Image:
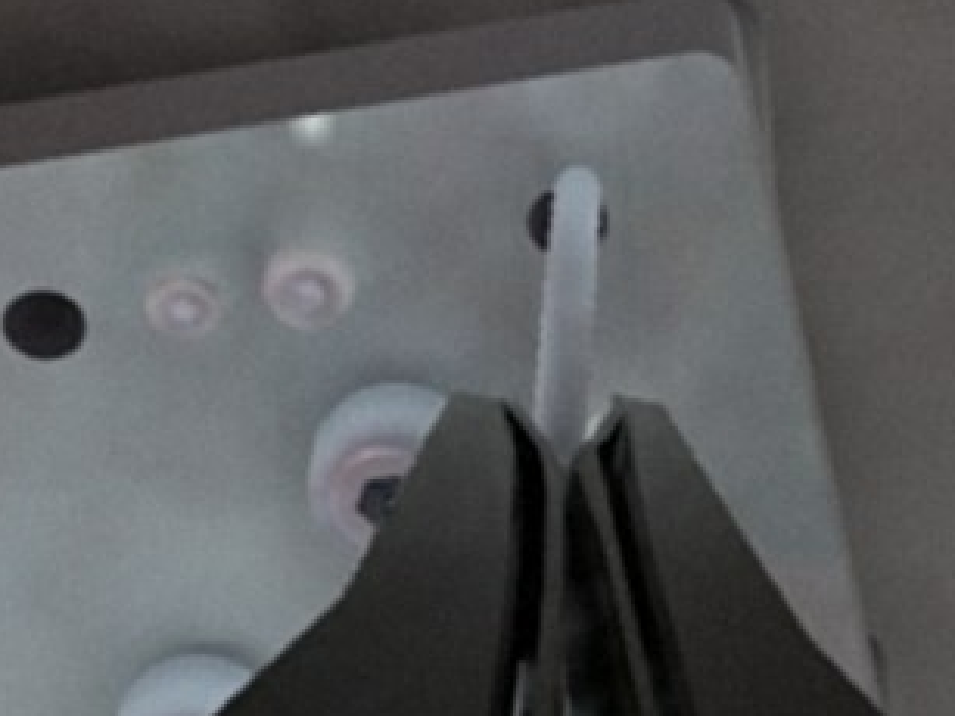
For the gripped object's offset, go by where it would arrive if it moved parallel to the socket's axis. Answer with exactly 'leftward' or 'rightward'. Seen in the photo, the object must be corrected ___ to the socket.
leftward
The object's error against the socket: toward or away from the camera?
Toward
